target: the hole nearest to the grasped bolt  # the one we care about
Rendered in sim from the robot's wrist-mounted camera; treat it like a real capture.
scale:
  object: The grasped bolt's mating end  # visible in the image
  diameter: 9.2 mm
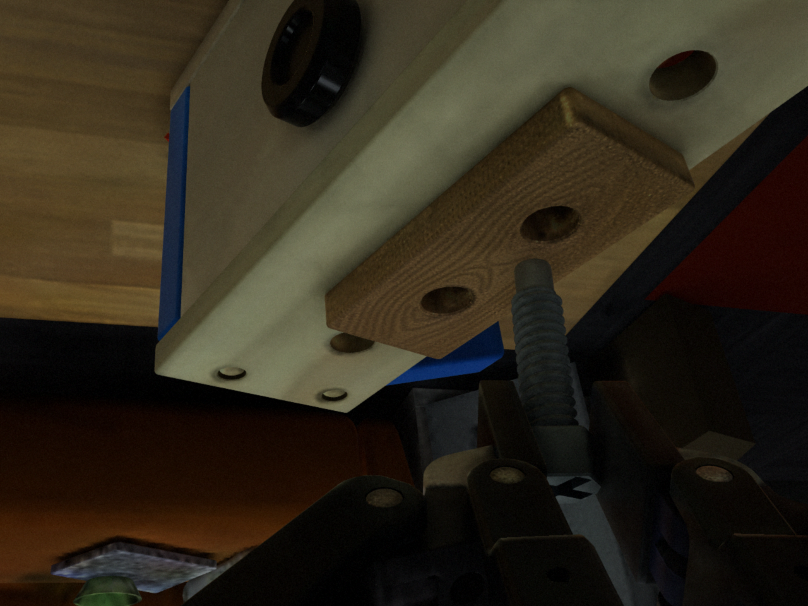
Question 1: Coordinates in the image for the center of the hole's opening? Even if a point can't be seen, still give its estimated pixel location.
(550, 225)

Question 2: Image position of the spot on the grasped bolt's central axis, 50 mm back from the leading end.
(556, 479)

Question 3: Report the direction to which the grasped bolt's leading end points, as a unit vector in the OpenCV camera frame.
[-0.01, -0.85, 0.53]

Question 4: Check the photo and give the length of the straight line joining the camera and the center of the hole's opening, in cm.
19.1 cm

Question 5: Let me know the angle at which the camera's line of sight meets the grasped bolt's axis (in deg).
56 deg

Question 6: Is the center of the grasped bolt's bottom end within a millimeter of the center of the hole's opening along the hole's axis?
No

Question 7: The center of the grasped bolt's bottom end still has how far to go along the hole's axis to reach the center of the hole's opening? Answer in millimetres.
7.8 mm

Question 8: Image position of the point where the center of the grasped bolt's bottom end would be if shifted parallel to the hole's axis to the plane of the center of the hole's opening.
(525, 240)

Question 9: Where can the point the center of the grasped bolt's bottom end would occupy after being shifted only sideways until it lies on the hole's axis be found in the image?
(557, 253)

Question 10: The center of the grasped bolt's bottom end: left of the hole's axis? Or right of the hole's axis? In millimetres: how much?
Left, 6.2 mm

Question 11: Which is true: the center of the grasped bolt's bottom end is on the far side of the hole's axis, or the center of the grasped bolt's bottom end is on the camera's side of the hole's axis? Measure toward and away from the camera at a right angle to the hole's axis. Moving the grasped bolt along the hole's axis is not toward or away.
Far side

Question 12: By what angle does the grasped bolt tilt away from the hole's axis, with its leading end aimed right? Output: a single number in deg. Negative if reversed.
5

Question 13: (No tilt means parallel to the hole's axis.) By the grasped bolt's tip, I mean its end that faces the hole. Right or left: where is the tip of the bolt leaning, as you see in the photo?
right
